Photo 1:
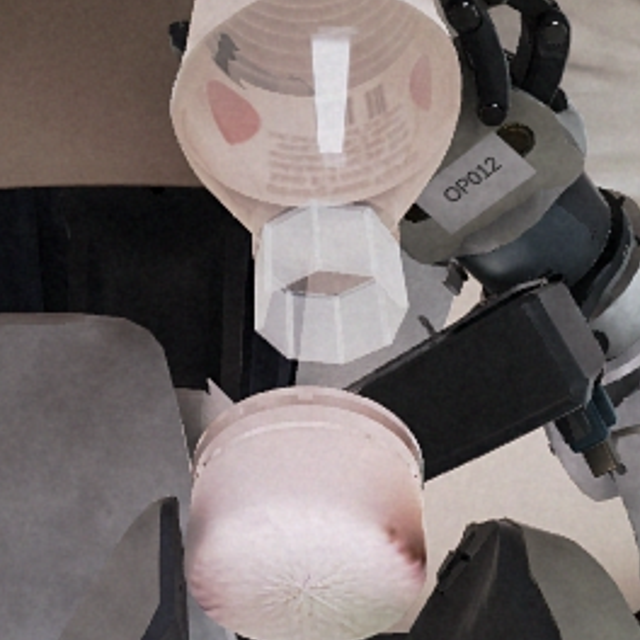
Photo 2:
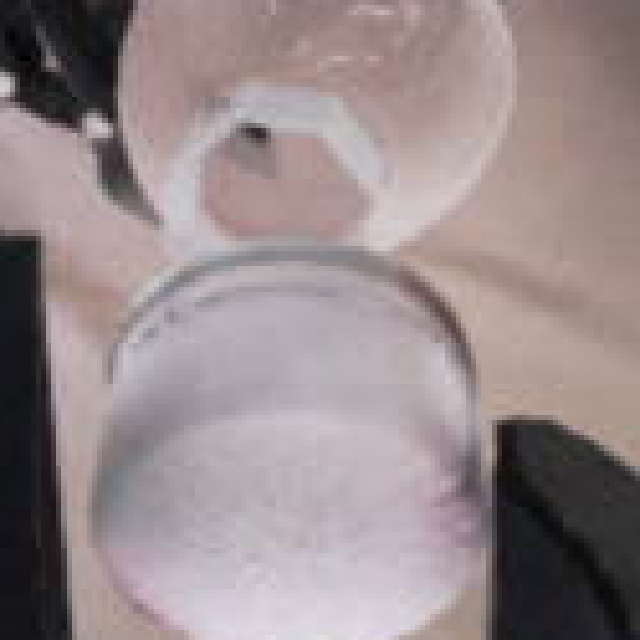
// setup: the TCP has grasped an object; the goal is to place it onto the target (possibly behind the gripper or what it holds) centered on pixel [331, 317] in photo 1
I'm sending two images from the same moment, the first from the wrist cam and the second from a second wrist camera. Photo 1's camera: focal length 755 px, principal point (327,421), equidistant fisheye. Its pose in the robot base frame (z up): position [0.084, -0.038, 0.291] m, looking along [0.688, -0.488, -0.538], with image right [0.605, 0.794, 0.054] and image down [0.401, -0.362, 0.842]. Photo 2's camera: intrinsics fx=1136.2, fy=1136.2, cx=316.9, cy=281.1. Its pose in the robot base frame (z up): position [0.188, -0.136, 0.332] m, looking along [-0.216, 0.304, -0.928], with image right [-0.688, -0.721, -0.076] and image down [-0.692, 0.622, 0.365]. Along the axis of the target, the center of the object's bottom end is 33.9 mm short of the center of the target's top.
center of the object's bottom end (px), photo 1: (308,477)
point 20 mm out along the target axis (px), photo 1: (338,413)
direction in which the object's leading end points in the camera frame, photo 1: [0.00, -0.66, 0.76]
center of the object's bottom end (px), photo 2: (291,384)
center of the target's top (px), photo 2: (270,223)
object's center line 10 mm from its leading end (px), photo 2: (289,464)
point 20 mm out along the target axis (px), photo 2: (248,285)
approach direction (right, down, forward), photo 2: [0.08, -0.37, 0.93]
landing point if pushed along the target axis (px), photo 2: (318,257)
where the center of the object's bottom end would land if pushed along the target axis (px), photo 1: (300,301)

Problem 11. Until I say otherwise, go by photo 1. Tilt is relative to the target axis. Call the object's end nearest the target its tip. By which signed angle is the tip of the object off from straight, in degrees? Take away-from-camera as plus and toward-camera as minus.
+17°

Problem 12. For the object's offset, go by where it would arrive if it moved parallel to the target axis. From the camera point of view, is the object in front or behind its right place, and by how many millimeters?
In front, 4.9 mm

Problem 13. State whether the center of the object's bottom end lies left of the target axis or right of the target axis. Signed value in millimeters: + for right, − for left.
-5.2

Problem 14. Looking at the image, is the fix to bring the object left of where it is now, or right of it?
The fix is to bring it right.

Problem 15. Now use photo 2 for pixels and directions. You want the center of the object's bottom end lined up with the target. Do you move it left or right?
left

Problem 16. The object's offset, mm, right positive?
6.7 mm
